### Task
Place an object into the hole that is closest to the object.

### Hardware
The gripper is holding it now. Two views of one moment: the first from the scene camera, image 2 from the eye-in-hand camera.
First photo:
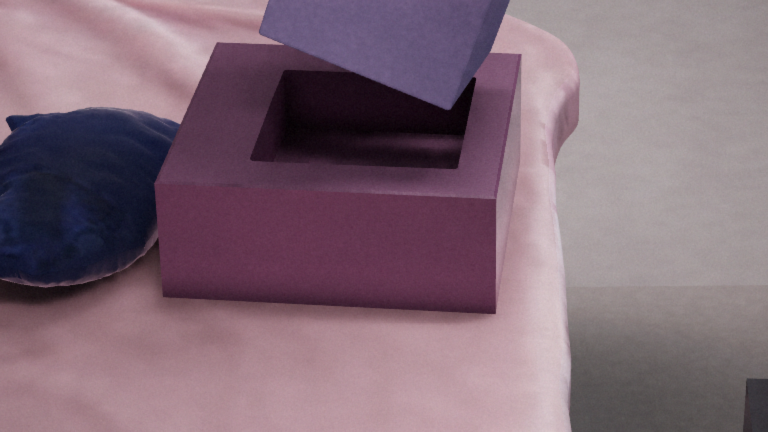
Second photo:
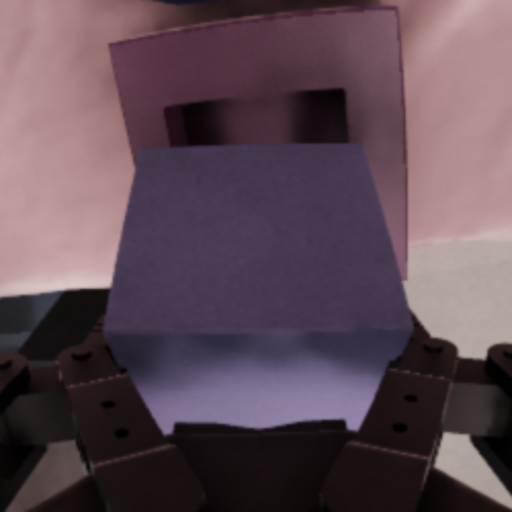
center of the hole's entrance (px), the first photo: (366, 117)
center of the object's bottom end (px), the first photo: (377, 44)
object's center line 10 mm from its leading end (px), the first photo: (386, 19)
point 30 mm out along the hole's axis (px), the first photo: (364, 41)
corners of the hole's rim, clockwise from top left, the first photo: (283, 69), (476, 77), (457, 170), (248, 160)
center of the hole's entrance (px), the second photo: (263, 182)
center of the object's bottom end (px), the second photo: (253, 223)
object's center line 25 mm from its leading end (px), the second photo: (254, 276)
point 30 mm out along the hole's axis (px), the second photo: (252, 212)
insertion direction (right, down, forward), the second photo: [0.15, -0.47, 0.87]
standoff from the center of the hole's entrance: 29.3 mm
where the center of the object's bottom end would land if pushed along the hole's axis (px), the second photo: (262, 192)
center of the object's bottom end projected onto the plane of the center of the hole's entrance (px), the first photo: (379, 119)
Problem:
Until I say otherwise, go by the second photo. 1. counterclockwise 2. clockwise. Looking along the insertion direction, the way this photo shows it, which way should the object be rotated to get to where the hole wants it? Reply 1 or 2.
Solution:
1
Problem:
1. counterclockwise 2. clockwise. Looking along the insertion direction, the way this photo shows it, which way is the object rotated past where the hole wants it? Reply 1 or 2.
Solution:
2
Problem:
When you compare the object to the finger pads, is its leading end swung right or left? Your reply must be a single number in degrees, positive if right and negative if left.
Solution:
0
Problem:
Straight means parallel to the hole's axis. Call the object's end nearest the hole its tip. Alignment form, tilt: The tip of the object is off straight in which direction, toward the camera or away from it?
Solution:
The tip is off straight by 15° toward the camera.
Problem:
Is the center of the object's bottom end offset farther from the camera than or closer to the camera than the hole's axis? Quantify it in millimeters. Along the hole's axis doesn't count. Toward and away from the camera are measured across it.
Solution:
4.5 mm farther
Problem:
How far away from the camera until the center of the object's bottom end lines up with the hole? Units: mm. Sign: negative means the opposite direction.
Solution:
-4.5
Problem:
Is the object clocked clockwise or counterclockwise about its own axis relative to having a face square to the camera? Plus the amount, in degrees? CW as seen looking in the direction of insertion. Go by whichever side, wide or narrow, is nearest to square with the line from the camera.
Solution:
0°
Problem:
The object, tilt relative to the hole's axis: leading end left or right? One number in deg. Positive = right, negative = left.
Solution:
-13
